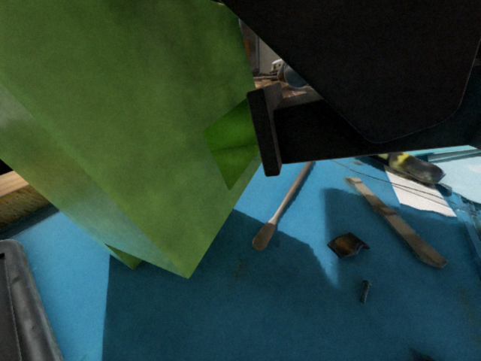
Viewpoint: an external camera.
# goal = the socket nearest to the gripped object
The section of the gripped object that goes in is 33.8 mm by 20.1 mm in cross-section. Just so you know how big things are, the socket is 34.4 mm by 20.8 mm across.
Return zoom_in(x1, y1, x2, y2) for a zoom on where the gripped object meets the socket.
zoom_in(80, 0, 350, 270)
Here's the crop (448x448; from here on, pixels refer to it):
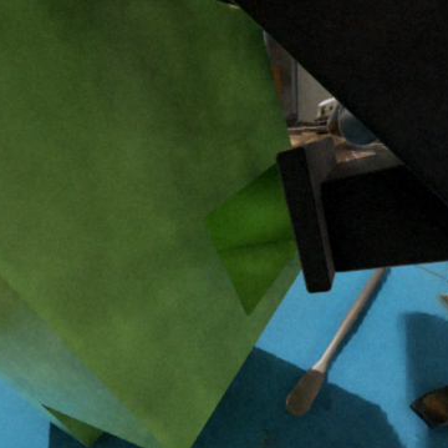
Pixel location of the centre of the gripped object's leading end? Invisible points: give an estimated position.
(312, 202)
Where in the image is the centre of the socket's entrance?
(267, 228)
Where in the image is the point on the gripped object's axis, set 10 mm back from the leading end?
(371, 189)
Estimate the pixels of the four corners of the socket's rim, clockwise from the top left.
(199, 213), (283, 158), (305, 237), (248, 317)
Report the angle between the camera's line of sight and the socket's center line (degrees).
60
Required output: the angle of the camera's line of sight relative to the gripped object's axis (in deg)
78
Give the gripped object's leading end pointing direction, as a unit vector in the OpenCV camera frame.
[-0.91, 0.08, 0.41]
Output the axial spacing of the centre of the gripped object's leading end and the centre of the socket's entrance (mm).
11.7
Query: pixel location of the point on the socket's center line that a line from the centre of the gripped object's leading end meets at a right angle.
(319, 219)
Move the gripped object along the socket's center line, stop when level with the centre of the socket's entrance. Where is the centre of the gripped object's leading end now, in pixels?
(258, 214)
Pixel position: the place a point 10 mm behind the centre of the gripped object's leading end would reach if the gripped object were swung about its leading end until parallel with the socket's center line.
(370, 190)
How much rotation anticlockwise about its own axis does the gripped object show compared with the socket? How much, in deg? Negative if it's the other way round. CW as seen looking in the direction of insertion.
-7
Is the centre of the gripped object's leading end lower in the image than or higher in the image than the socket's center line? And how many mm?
3.1 mm higher
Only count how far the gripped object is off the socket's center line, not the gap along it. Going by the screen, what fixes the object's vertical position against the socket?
Bring it lower
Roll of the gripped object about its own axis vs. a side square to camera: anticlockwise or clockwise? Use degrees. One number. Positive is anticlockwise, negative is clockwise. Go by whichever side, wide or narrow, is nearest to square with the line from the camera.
9
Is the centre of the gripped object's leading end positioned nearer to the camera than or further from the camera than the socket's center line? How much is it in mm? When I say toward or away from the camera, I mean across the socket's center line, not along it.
2.4 mm nearer
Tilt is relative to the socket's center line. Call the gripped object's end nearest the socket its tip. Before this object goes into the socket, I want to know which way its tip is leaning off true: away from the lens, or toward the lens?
Toward the lens
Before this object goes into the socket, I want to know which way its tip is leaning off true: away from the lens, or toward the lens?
Toward the lens
